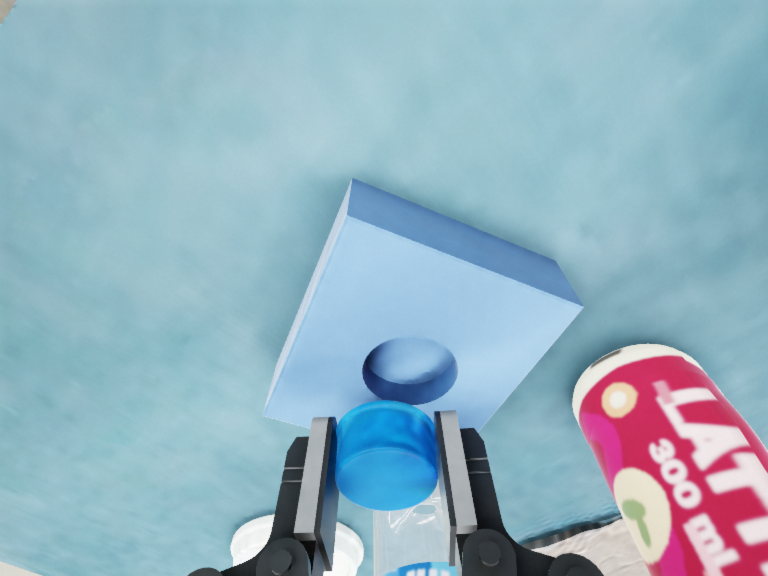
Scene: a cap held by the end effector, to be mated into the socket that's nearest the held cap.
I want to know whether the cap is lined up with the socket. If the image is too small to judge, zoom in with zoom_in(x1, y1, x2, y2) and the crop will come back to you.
zoom_in(260, 290, 530, 560)
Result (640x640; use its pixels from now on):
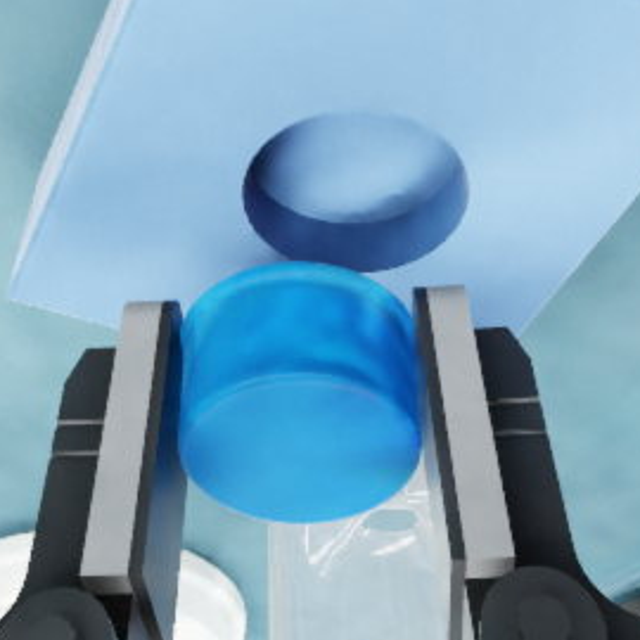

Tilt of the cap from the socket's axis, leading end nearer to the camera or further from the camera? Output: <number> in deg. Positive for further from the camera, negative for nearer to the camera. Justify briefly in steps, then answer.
If it were straight, the cap would be seen about 52° from end-on
It's seen about 51° from end-on
Its rear end leans 52 - 51 = 1° nearer to the camera, so its leading end points further from the camera
=> 1

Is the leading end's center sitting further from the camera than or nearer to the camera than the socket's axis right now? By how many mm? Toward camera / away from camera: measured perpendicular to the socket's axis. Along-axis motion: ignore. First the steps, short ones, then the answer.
Leading end at (298, 341), socket at (355, 196)
Gap along the axis ≈ 20.8 mm
Pushed straight in, it lands at (297, 229)
Its miss has a component of 30.8 px further from the camera
Scale that way ≈ 4.72 px/mm
Offset = 30.8 / 4.72 = 6.5 mm
=> 6.5 mm further
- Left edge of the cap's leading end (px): (178, 346)
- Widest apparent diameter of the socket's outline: 227 px
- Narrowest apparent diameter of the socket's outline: 163 px
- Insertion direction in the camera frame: [0.00, -0.56, 0.83]
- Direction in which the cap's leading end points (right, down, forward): [-0.01, -0.54, 0.84]
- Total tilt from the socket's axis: 1°
